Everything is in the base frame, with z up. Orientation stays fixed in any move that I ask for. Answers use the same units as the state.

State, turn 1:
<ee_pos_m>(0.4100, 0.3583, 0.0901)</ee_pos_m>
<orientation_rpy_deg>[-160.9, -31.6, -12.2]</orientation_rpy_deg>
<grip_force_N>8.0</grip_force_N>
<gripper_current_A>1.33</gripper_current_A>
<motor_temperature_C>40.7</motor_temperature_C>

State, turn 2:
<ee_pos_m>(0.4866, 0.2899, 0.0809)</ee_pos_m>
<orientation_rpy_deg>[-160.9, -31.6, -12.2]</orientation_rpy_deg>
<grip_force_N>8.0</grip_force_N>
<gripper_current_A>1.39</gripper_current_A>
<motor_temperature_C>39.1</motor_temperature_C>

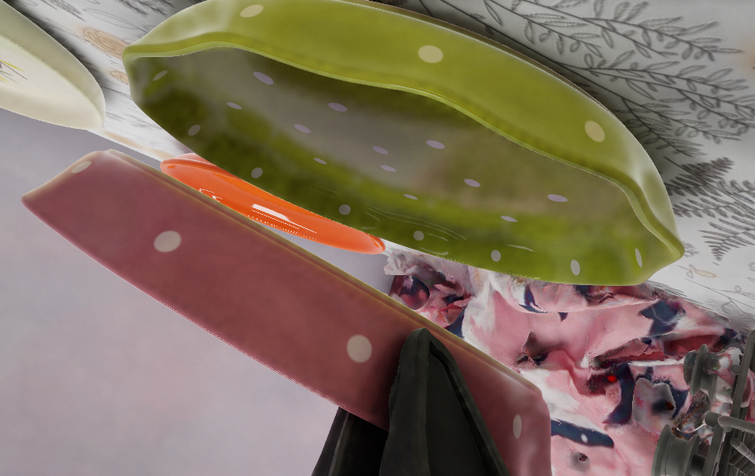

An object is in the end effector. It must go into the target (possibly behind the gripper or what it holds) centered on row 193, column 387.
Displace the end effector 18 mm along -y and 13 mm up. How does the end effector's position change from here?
(0.0000, -0.0180, 0.0130)
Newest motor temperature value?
39.1 C
